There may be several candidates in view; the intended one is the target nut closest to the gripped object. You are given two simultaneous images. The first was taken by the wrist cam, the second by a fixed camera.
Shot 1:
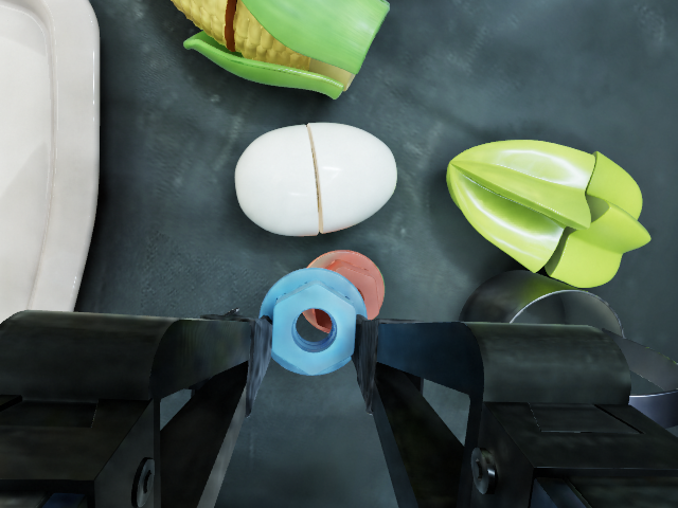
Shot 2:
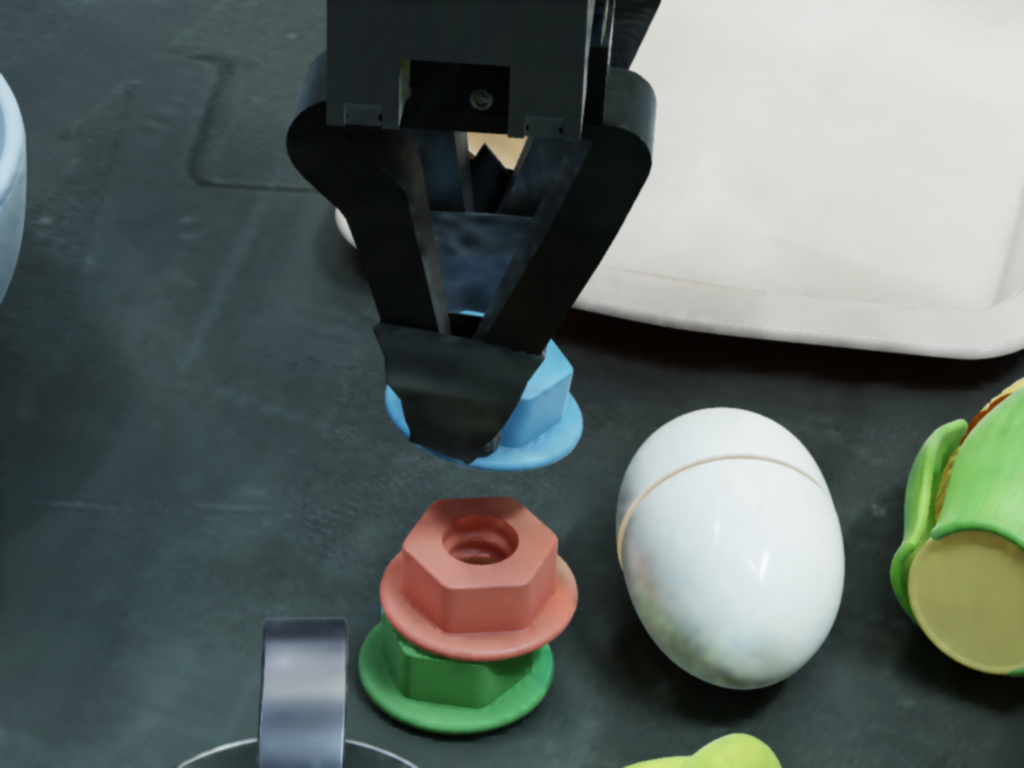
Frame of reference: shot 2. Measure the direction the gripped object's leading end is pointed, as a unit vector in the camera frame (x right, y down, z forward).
[-0.18, 0.82, 0.55]
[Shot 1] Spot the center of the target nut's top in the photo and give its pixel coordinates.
[346, 302]
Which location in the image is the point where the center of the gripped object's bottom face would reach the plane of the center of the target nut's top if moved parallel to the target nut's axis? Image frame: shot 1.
[309, 304]
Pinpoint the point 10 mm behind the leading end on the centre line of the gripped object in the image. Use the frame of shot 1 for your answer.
[314, 327]
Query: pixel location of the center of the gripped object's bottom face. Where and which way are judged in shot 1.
[313, 320]
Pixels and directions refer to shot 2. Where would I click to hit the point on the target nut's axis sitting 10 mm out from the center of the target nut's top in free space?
[481, 494]
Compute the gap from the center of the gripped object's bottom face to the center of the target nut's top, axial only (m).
0.017
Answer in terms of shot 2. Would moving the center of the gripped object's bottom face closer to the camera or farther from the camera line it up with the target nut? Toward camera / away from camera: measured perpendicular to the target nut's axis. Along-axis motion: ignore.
closer
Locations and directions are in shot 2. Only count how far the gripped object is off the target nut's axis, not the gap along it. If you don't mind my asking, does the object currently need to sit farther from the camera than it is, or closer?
closer
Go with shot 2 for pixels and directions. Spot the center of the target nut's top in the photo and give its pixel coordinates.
[479, 539]
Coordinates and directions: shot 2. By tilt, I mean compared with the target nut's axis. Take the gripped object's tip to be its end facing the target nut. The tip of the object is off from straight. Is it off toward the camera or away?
toward
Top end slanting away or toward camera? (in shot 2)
away
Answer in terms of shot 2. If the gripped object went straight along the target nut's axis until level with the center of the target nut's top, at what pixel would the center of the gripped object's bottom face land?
[480, 490]
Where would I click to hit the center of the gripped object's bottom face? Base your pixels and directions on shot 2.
[482, 415]
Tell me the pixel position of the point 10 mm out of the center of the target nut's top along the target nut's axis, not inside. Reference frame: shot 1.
[351, 311]
